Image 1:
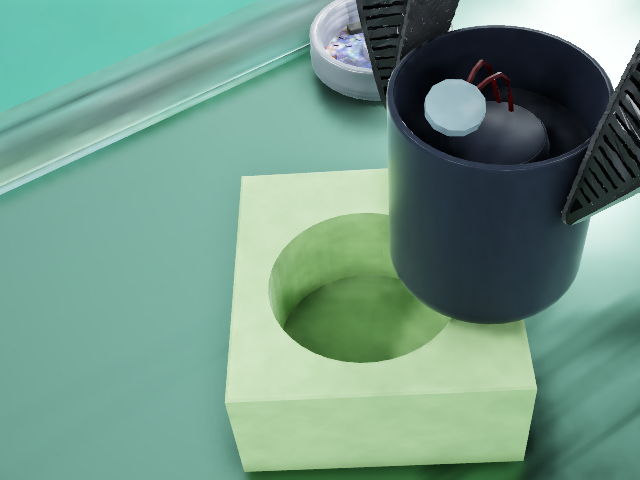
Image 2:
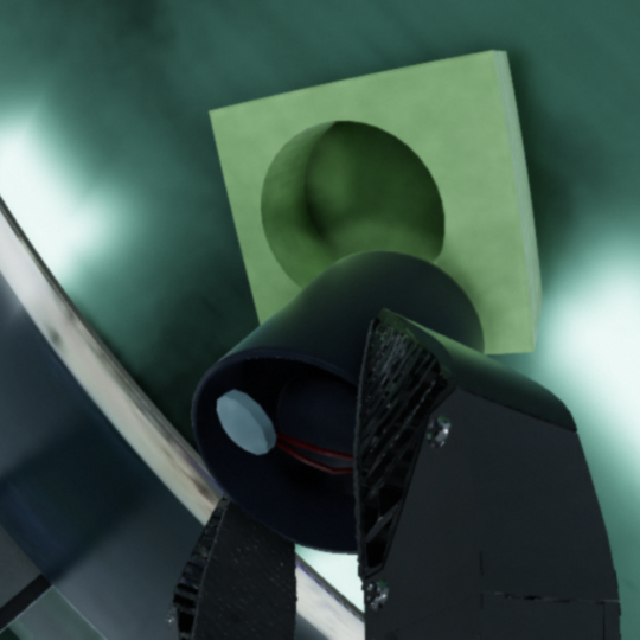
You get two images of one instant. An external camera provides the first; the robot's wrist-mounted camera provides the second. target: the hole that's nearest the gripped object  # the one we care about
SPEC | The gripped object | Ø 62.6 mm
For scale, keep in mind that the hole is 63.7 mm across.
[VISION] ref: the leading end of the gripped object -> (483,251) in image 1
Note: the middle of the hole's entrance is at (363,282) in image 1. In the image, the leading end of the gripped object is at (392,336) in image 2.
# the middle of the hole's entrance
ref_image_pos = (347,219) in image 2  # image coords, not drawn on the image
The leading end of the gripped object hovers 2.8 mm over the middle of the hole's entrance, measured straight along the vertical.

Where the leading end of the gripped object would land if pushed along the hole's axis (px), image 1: (482,256)
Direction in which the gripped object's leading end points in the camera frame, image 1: [0.07, 0.66, 0.75]

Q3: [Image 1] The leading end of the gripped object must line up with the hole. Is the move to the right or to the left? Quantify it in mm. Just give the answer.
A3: Left, 40 mm

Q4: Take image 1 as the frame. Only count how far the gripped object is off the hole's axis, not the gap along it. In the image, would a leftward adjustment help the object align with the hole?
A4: Yes

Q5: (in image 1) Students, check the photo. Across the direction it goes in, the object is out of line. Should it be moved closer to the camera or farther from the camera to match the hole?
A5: Closer

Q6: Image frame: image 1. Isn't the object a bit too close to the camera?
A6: No
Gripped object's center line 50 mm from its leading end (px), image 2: (333,421)
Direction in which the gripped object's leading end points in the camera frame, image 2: [0.40, -0.22, 0.89]
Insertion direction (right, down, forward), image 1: [0.07, 0.66, 0.74]
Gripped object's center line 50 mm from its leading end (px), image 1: (494,140)
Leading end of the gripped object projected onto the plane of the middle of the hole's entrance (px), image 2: (394,332)
